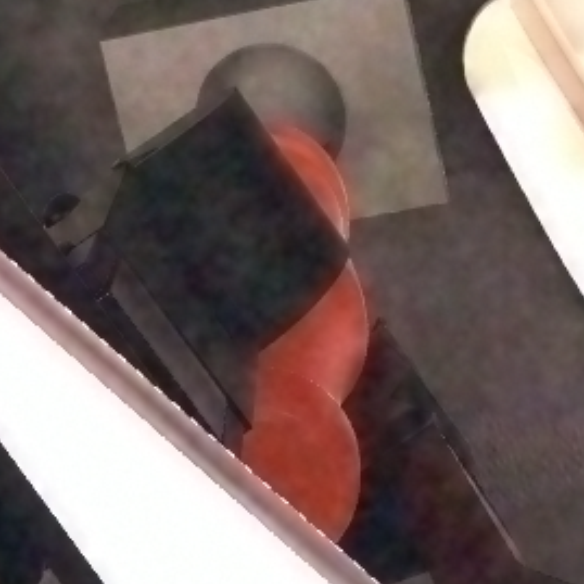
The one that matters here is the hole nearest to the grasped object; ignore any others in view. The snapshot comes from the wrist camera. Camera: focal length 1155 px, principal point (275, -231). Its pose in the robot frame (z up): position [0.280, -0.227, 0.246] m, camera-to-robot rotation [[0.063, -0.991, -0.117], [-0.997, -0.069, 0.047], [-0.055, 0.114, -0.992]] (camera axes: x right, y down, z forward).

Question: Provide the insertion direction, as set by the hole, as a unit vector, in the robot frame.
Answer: [0.00, 0.00, -1.00]
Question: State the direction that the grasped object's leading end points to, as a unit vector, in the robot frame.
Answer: [-0.08, 0.06, -1.00]
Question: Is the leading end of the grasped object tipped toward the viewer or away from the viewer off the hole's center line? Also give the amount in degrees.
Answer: Away, 5°
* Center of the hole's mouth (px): (270, 118)
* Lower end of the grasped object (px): (261, 204)
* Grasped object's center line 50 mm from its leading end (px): (261, 364)
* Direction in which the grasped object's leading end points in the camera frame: [-0.01, -0.04, 1.00]
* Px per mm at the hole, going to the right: 4.9
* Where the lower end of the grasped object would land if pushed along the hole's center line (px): (273, 120)
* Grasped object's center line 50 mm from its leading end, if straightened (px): (236, 391)
